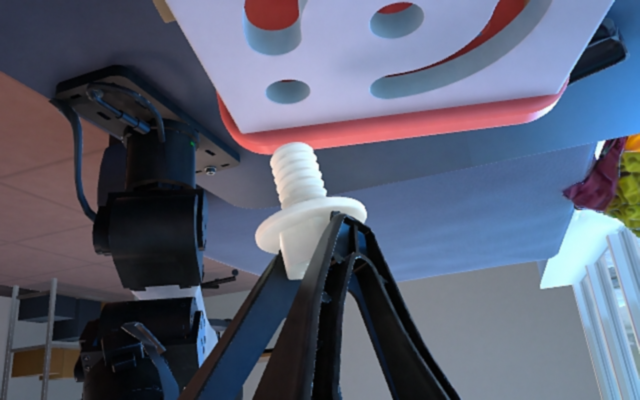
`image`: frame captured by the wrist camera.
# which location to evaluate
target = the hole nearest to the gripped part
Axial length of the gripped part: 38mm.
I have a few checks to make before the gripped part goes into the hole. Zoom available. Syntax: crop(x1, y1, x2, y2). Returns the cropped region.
crop(60, 0, 400, 340)
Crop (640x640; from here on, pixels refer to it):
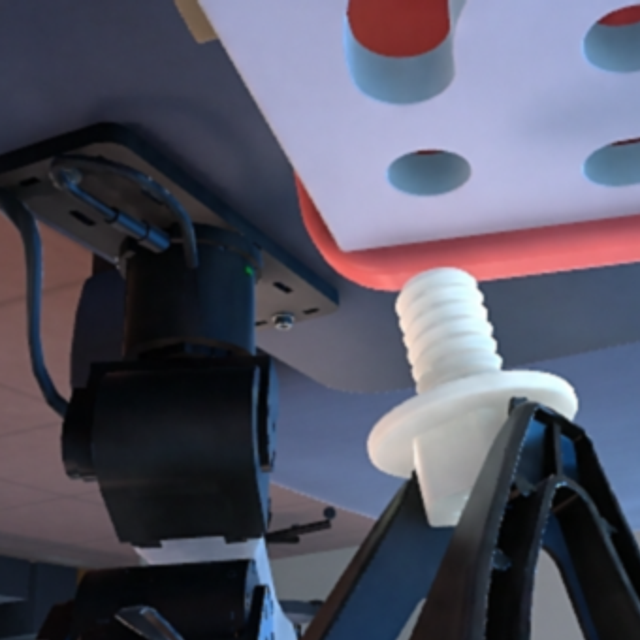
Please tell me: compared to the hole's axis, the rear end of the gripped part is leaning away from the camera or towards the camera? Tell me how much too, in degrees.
towards, 5 degrees
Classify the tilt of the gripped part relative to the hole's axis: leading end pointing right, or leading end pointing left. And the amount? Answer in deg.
left, 9 degrees
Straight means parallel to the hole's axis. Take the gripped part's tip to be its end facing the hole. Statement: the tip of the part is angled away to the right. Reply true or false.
false
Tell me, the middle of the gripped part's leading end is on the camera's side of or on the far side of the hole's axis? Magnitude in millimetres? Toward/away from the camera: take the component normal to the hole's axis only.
camera's side, 9 mm
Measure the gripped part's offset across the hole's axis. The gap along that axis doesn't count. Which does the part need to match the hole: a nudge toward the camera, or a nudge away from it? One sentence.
It needs a nudge away from the camera.
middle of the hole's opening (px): (429, 173)
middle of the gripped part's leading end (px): (435, 285)
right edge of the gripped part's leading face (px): (473, 276)
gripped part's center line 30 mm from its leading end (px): (480, 450)
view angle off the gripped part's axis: 60 degrees
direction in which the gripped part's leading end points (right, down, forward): [-0.25, -0.88, 0.41]
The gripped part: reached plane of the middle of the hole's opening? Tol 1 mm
no
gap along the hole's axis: 27 mm
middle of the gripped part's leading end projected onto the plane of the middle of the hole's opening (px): (424, 146)
